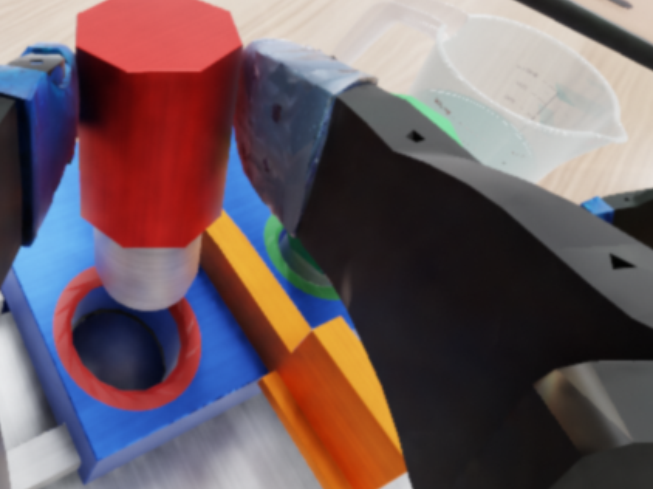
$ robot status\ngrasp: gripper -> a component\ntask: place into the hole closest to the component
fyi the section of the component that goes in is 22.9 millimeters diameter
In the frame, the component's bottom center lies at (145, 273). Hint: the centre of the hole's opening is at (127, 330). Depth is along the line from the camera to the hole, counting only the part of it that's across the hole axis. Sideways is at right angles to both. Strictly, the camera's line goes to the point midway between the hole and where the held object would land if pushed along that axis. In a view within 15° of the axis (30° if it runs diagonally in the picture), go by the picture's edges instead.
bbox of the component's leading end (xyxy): [98, 237, 192, 313]
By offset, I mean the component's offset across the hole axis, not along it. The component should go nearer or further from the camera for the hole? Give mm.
Nearer, 11 mm.
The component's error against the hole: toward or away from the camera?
Away
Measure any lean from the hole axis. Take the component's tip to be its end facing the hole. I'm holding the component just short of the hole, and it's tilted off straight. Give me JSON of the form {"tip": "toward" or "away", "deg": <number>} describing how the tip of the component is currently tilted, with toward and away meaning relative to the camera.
{"tip": "toward", "deg": 5}
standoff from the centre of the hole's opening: 5 mm
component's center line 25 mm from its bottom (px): (148, 191)
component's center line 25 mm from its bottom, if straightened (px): (173, 209)
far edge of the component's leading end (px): (161, 240)
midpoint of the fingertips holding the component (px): (151, 46)
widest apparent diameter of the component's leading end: 94 px
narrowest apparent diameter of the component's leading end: 74 px
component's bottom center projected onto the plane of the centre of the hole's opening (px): (139, 285)
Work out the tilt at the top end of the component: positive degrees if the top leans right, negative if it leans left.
-14°
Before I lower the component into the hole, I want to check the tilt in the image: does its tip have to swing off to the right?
No
